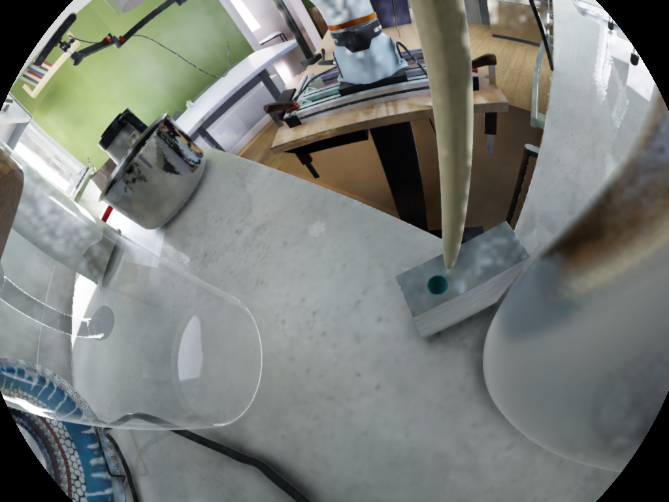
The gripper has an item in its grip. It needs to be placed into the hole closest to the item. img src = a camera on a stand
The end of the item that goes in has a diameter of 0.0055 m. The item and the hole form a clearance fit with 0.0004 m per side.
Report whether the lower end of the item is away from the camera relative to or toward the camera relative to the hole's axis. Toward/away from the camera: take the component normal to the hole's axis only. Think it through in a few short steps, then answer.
Bottom at x=449, y=266, hole at x=437, y=285
Gap along the axis ≈ 3.0 mm
Pushed straight in, it lands at x=448, y=270
Its miss has a component of 15.3 px away from the camera
Scale that way ≈ 2.83 px/mm
Offset = 15.3 / 2.83 = 5.4 mm
So: away

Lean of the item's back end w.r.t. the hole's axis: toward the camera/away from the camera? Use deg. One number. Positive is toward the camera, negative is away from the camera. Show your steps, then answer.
If it were straight, the item would be seen about 23° from end-on
It's seen about 22° from end-on
Its back end leans 23 - 22 = 1° toward the camera, so its bottom points away from the camera
So: 1

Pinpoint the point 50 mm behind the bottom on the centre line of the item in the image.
x=454, y=145

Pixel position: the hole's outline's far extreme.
x=438, y=275
